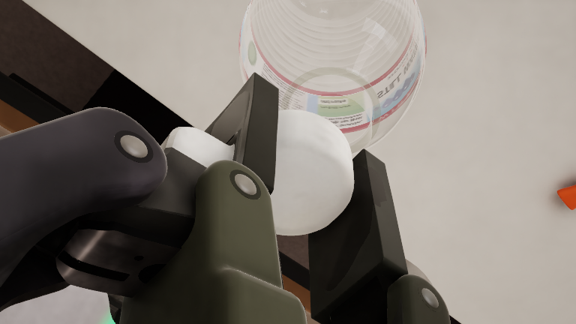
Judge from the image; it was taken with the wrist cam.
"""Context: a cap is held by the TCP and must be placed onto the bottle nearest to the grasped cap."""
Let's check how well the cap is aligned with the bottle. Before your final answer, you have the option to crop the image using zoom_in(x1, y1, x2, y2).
zoom_in(190, 0, 470, 280)
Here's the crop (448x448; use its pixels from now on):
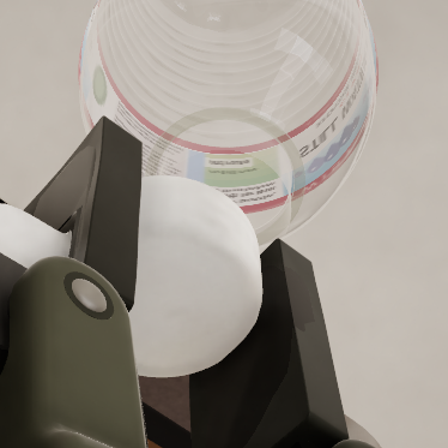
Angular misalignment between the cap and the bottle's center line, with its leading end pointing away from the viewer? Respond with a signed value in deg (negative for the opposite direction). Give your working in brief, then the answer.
If it were straight, the cap would be seen about 32° from end-on
It's seen about 34° from end-on
Its tail end leans 34 - 32 = 2° away from the viewer, so its leading end points toward the viewer
Final answer: -2
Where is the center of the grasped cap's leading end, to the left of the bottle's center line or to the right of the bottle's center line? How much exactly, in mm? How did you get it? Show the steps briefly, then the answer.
Leading end at [161, 258], bottle at [222, 211]
Gap along the axis ≈ 19.4 mm
Pushed straight on, it lands at [172, 196]
Its miss has a component of 52.0 px to the left
Scale that way ≈ 6.1 px/mm
Offset = 52.0 / 6.1 = 8.5 mm
Final answer: Left, 8.5 mm
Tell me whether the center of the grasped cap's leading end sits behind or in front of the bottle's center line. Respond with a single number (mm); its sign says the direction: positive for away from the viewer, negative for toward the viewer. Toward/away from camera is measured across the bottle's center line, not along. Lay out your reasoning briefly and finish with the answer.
Leading end at [161, 258], bottle at [222, 211]
Gap along the axis ≈ 19.4 mm
Pushed straight on, it lands at [172, 196]
Its miss has a component of 9.3 px toward the viewer
Scale that way ≈ 5.38 px/mm
Offset = 9.3 / 5.38 = 1.7 mm
Final answer: -1.7
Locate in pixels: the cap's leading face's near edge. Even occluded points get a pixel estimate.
[170, 173]
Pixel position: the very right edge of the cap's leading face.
[258, 265]
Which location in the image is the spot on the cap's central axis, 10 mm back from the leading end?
[161, 299]
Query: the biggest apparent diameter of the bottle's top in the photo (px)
136 px
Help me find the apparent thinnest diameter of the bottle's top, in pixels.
118 px
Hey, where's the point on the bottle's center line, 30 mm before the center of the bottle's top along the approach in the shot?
[215, 317]
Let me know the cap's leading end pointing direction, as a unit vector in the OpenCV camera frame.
[0.01, -0.56, 0.83]
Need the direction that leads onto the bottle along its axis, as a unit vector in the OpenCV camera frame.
[0.09, -0.52, 0.85]
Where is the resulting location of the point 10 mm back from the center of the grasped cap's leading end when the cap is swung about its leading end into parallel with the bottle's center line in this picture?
[155, 296]
